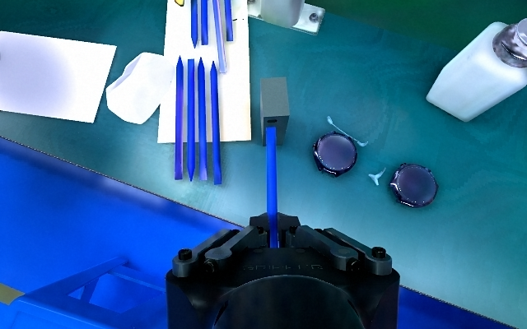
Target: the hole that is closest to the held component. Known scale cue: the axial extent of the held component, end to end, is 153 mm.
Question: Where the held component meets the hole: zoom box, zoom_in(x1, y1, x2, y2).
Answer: zoom_in(210, 80, 310, 180)
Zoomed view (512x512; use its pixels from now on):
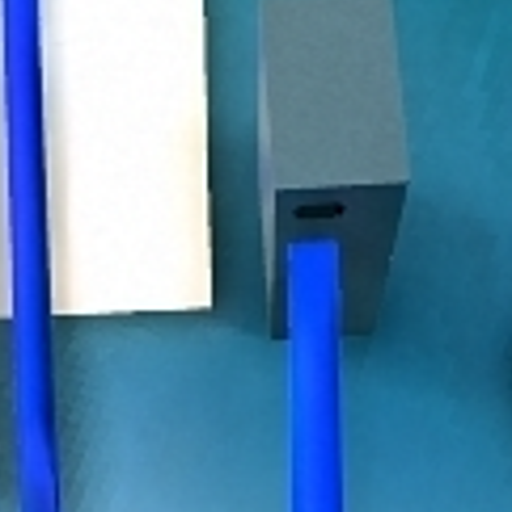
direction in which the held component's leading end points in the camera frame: [0.00, -0.94, 0.33]
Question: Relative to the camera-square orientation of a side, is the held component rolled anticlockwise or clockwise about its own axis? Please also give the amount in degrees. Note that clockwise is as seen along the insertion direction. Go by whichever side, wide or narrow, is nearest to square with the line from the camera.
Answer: Hard to tell from this view: somewhere between 18° clockwise and 22° anticlockwise. A closer look or another angle would help.
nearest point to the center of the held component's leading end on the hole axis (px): (323, 255)
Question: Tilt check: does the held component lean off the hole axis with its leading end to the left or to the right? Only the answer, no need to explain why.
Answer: right
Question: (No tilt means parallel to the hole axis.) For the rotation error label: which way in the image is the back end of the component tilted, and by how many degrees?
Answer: Left, 3°
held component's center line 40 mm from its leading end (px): (316, 465)
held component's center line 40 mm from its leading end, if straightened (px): (332, 469)
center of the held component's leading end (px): (313, 242)
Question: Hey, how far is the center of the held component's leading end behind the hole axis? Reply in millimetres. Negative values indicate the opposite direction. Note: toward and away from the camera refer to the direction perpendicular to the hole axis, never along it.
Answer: -6
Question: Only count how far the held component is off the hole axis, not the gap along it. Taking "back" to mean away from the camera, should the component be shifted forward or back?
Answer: back
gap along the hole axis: 8 mm
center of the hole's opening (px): (319, 211)
